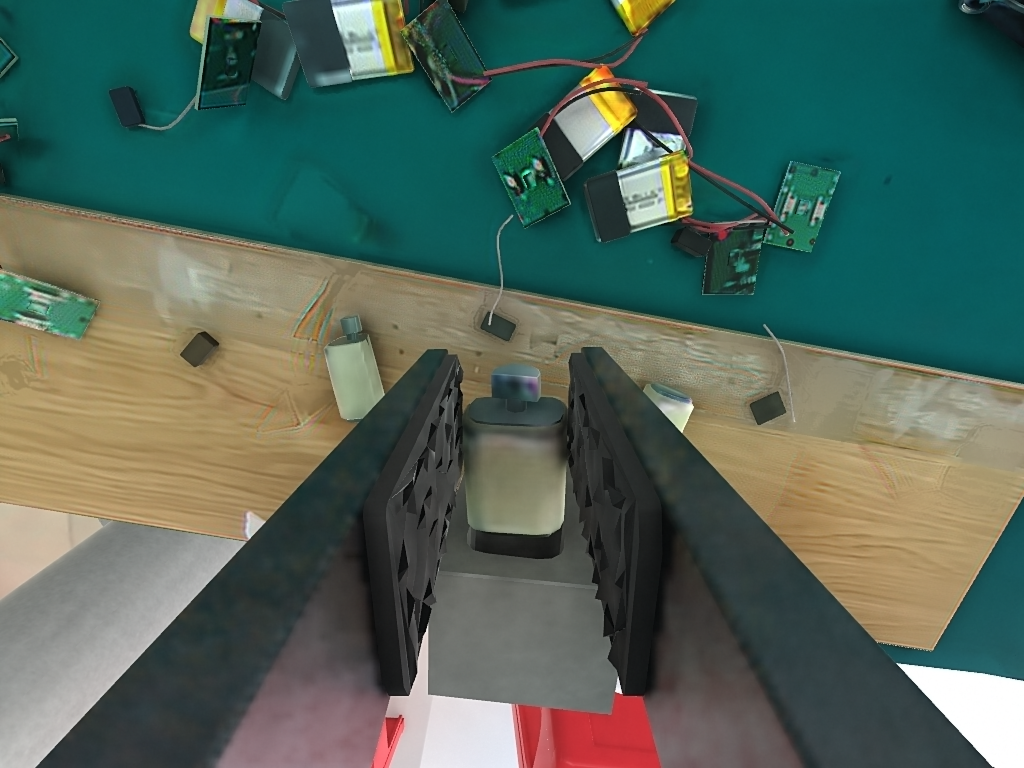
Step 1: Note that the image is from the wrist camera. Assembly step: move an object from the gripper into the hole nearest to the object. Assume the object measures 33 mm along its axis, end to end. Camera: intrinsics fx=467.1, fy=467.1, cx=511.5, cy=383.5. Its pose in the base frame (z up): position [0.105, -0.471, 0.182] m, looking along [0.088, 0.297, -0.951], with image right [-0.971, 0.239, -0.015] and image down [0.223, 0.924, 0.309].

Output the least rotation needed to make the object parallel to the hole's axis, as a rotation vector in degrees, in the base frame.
[6, -2, -4]

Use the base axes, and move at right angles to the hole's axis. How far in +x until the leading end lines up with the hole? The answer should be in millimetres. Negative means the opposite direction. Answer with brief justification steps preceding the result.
Move right ≈ 0.3 mm, along [-0.95, 0.30, 0.04]
Move away from the camera ≈ 2.1 mm, along [-0.04, 0.01, -1.00]
x: 0.3 × -0.95 + 2.1 × -0.04 = -0.4 mm
Final answer: -0.4

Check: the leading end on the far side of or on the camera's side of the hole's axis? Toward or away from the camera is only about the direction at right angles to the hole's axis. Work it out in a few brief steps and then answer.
Leading end at (516, 519), hole at (516, 535)
Gap along the axis ≈ 5.5 mm
Pushed straight in, it lands at (514, 541)
Its miss has a component of 6.0 px towards the camera
Scale that way ≈ 2.87 px/mm
Offset = 6.0 / 2.87 = 2.1 mm
Final answer: camera's side

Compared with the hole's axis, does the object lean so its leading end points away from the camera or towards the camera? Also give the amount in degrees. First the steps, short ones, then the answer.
Leading end at (516, 519)
30 mm back along its center line: (515, 390)
If it were straight, that would be at (525, 385)
The difference has a component of 5.2 px towards the camera
At about 1.68 px/mm, that's 5.2 / 1.68 = 3.1 mm
Its tail end leans asin(3.1 / 30) = 6° that way, so its leading end points away from the camera
Final answer: away, 6 degrees

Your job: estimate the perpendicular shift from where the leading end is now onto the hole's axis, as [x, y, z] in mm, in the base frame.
[-0.4, 0.1, -2.1]

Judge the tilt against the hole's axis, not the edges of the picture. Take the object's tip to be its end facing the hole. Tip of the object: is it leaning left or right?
Right.

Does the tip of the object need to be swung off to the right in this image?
No.

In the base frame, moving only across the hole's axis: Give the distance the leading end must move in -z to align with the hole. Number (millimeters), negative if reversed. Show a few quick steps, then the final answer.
Move right ≈ 0.3 mm, along [-0.95, 0.30, 0.04]
Move away from the camera ≈ 2.1 mm, along [-0.04, 0.01, -1.00]
z: 0.3 × 0.04 + 2.1 × -1.0 = -2.1 mm
Final answer: 2.1

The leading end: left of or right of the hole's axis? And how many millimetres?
left, 0.3 mm
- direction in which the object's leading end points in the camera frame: [0.01, 0.92, 0.40]
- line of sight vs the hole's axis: 54 degrees
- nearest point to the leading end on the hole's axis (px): (518, 514)
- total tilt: 7 degrees
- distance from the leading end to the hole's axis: 2.1 mm
